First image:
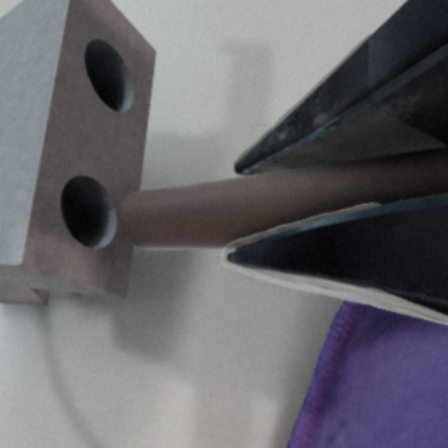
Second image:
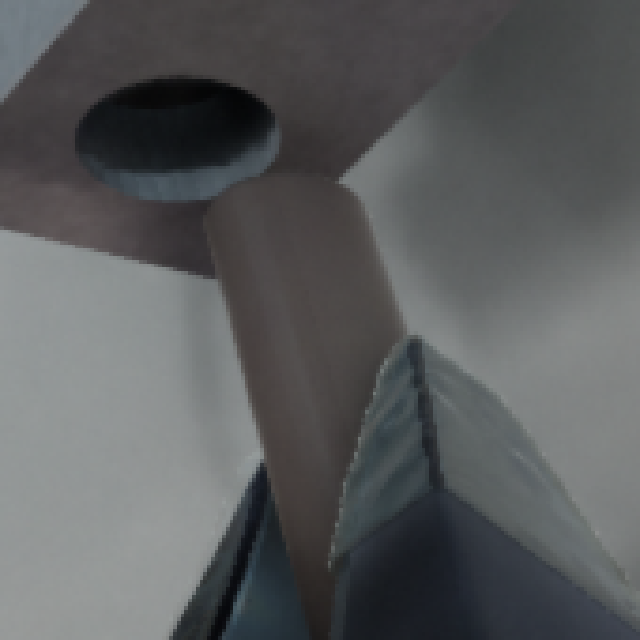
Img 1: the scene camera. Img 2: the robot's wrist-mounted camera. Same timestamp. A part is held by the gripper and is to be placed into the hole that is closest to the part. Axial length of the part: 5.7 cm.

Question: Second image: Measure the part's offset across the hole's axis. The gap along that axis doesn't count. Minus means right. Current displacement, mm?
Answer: -6.8 mm
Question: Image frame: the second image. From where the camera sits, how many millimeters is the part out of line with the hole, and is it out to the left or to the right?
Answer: 6.8 mm, to the right
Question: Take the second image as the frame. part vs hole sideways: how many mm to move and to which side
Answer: 6.8 mm, left
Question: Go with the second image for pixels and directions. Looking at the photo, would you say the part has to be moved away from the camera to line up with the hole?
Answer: No
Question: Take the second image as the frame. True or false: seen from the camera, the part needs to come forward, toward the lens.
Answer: True
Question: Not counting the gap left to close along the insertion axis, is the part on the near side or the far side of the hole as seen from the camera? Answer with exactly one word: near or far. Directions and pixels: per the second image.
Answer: far
